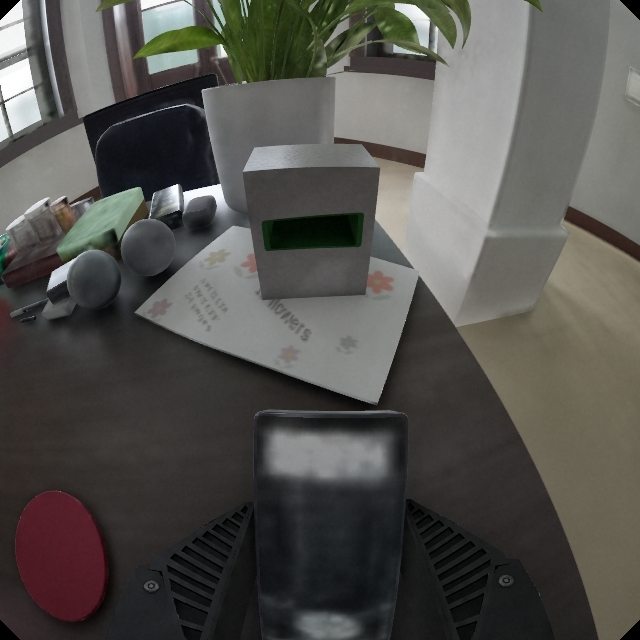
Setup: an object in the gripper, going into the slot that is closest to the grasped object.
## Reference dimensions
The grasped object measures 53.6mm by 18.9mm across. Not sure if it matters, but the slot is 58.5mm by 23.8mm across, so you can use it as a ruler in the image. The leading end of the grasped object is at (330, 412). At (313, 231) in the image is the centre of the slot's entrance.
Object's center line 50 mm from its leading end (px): (328, 537)
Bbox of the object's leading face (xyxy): [256, 409, 405, 413]
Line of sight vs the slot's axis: 30 degrees
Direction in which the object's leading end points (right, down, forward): [0.01, -0.97, 0.25]
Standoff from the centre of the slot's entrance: 124.6 mm
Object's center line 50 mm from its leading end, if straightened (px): (344, 552)
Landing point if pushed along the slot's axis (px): (312, 231)
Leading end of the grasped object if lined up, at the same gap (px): (331, 412)
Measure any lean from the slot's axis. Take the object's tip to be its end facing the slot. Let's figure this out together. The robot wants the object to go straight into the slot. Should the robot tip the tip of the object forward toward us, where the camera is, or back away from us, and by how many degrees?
Back away from us, 29 degrees.
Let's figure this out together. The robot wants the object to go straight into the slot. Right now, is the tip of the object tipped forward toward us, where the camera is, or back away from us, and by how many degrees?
Forward toward us, 29 degrees.
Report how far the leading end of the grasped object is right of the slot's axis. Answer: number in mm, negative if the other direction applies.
-0.2
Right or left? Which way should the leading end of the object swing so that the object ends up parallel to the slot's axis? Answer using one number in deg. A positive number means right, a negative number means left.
-6
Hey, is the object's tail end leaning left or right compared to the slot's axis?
Left
